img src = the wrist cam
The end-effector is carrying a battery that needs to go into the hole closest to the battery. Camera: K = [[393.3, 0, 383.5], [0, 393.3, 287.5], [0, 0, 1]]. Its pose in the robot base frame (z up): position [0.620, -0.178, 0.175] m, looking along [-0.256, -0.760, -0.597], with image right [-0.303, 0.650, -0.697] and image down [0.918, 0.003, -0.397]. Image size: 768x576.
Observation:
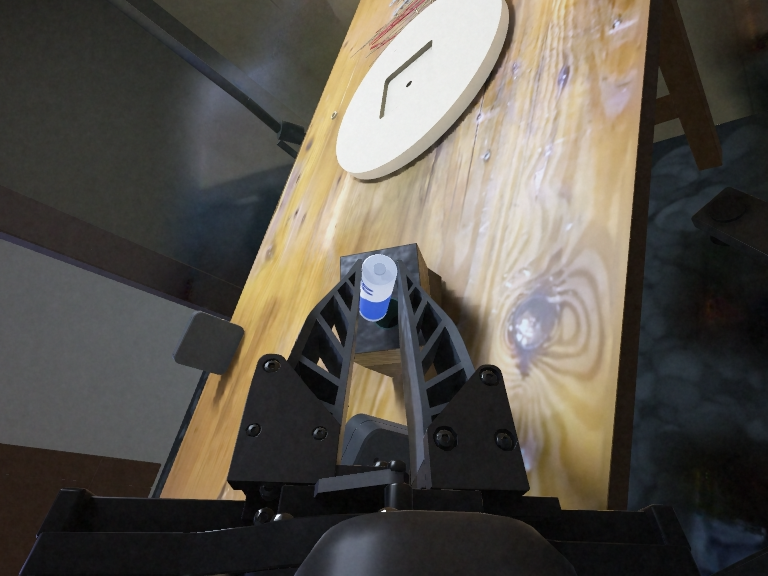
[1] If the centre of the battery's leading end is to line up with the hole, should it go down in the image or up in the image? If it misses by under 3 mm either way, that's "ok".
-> ok
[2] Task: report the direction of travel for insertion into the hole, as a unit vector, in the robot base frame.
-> [0.00, -0.51, -0.86]
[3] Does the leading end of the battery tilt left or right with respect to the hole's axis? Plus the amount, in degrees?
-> 20.1 degrees left
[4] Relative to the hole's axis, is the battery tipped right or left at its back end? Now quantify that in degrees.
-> 20.1 degrees right
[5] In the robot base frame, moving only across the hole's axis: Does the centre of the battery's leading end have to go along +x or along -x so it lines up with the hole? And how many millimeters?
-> 0.9 mm -x
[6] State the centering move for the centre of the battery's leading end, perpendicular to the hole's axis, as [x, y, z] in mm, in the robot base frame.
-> [-0.9, 5.4, -3.2]
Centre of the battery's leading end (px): (373, 308)
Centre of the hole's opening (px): (388, 313)
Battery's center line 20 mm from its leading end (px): (375, 295)
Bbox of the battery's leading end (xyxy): [358, 295, 387, 322]
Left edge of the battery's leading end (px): (358, 308)
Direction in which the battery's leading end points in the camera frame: [-0.08, 0.36, 0.93]
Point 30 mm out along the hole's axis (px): (370, 294)
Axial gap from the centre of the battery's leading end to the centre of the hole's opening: 6.3 mm
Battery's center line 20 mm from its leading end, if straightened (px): (360, 295)
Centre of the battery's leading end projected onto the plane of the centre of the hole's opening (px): (376, 312)
